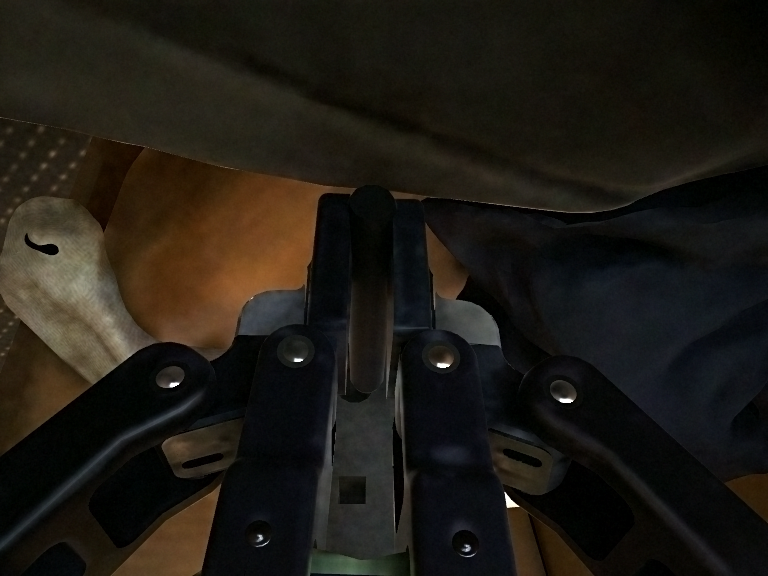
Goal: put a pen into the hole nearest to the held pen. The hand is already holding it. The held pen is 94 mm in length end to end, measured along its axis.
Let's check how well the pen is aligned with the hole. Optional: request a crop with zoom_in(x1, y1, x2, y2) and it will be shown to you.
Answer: zoom_in(270, 310, 430, 470)
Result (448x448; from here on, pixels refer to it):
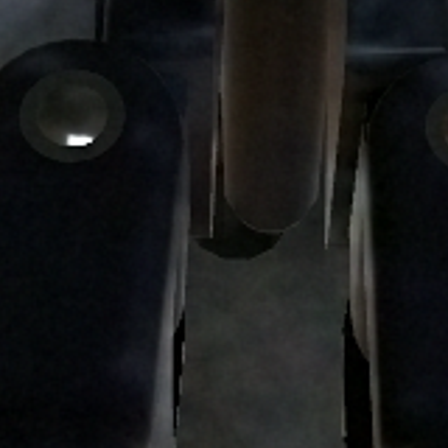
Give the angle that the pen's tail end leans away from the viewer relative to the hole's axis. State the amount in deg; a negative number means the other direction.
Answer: -7.4
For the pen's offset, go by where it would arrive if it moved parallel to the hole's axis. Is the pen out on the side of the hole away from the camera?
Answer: No
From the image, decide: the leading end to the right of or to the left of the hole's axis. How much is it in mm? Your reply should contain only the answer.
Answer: 4.1 mm right
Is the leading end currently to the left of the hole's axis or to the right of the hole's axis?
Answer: Right
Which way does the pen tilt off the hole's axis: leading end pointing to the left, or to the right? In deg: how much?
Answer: 0.4° right
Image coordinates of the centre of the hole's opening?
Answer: (236, 214)
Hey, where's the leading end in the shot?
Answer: (270, 198)
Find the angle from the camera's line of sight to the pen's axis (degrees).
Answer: 22.0
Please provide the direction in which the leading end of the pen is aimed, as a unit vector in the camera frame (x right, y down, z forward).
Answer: [-0.04, 0.51, 0.86]
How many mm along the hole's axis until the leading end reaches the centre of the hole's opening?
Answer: 8.9 mm
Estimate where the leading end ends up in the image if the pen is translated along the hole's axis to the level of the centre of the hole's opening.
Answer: (269, 234)
